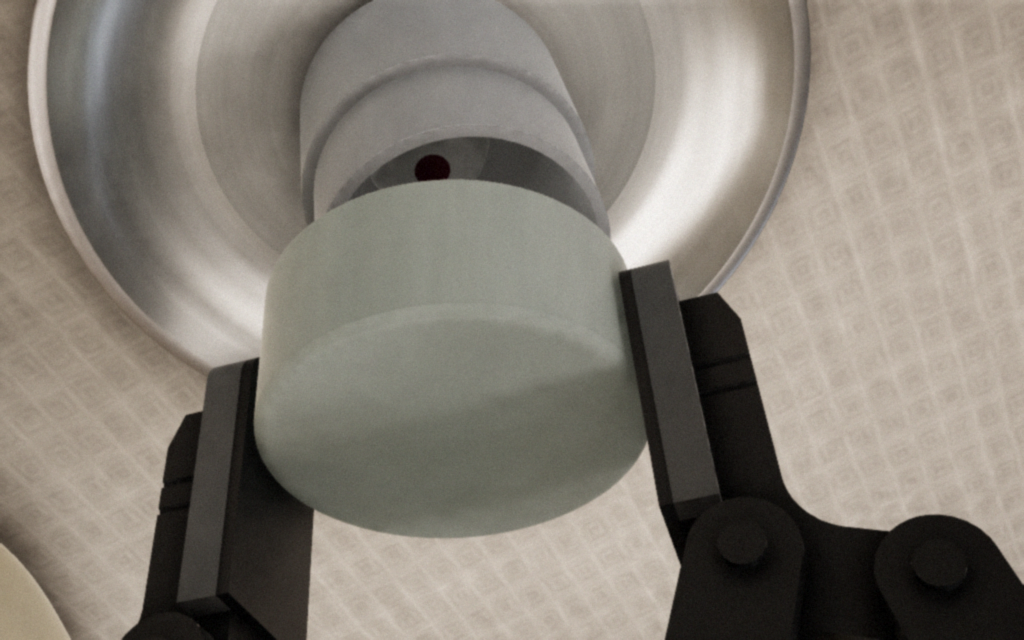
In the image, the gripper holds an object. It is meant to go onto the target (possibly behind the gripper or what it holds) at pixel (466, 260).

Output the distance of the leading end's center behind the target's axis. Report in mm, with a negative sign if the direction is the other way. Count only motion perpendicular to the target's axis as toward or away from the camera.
-0.8
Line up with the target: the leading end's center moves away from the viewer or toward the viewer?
Away
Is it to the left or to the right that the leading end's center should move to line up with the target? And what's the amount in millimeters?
Right, 3.8 mm
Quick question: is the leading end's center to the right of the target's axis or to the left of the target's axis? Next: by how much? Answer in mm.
Left, 3.8 mm
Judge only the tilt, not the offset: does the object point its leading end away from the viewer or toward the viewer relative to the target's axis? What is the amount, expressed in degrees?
Toward, 14 degrees
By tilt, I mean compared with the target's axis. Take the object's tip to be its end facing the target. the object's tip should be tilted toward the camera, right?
no
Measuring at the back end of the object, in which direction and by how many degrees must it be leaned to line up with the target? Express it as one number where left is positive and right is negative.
-7°
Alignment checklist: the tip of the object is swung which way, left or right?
right
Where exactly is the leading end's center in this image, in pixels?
(450, 312)
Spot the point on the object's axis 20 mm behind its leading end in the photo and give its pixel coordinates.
(455, 428)
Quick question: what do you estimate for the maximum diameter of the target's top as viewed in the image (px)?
297 px
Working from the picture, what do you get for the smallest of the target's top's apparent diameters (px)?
246 px
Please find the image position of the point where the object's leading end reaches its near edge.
(414, 180)
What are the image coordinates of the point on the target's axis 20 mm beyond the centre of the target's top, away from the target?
(483, 337)
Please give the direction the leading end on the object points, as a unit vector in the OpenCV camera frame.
[-0.07, -0.76, 0.64]
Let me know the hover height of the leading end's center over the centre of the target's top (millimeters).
13.7 mm
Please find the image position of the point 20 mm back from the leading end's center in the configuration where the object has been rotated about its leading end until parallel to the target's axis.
(468, 400)
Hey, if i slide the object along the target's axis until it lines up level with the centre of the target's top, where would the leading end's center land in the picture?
(440, 260)
